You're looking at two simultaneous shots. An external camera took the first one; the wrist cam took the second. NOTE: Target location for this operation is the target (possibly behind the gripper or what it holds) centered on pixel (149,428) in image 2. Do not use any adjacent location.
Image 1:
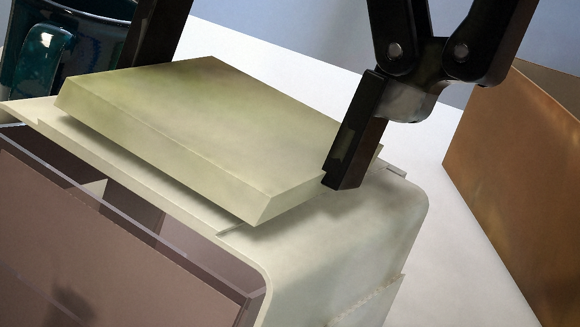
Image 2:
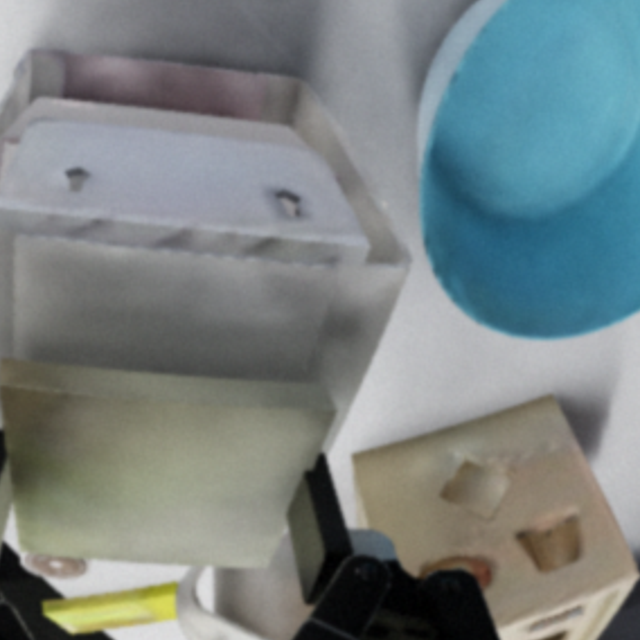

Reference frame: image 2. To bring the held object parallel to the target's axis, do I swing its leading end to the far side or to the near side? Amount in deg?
1° to the far side
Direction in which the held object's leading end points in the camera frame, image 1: [-0.31, 0.87, 0.37]
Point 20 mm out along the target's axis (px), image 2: (148, 488)
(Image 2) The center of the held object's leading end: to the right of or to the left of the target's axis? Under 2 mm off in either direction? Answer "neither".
neither
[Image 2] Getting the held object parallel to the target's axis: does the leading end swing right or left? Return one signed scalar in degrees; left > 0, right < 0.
0
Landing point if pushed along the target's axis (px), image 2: (152, 457)
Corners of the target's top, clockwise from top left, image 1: (35, 115), (244, 85), (391, 164), (220, 232)
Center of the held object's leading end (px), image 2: (151, 470)
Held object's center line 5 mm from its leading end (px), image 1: (227, 125)
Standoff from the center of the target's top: 4.6 mm
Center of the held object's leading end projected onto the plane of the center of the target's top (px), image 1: (218, 151)
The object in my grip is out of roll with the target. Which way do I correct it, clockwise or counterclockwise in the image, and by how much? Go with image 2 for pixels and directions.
Clockwise, by 2°.
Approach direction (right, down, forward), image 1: [-0.32, 0.88, 0.36]
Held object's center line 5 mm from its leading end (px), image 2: (151, 485)
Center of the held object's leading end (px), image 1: (222, 139)
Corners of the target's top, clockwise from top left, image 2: (11, 235), (343, 269), (235, 541), (17, 524)
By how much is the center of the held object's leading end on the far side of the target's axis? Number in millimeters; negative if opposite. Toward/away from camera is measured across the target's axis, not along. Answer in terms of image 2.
13.0
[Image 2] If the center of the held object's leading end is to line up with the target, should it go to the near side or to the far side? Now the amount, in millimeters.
13.0 mm to the near side
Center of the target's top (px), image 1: (234, 143)
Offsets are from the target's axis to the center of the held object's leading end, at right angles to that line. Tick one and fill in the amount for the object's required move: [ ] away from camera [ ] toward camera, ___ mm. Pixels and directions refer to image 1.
Away from camera, 12.4 mm
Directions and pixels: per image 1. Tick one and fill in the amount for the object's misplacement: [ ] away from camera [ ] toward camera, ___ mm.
Toward camera, 12.4 mm
